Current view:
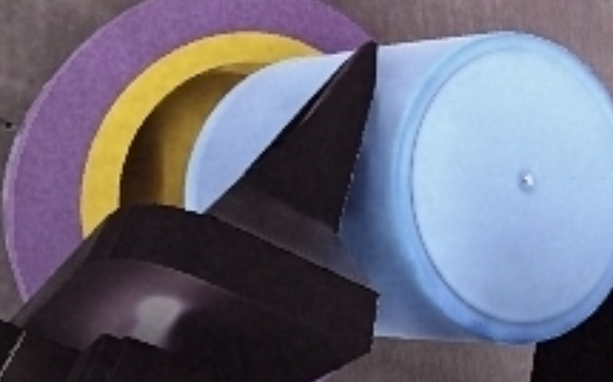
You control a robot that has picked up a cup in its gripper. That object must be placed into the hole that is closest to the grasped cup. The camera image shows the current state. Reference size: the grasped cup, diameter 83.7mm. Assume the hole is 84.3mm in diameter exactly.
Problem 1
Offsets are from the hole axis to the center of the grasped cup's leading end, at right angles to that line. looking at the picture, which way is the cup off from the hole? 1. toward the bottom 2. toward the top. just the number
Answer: 2
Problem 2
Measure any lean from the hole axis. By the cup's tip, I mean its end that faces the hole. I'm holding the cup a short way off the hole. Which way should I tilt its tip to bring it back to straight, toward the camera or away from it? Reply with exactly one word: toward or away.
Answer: toward
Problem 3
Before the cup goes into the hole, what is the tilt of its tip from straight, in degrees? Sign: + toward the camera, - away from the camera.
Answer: -3°
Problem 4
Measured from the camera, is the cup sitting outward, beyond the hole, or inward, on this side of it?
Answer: Outward
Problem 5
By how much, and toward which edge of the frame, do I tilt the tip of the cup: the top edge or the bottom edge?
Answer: 2° toward the top edge
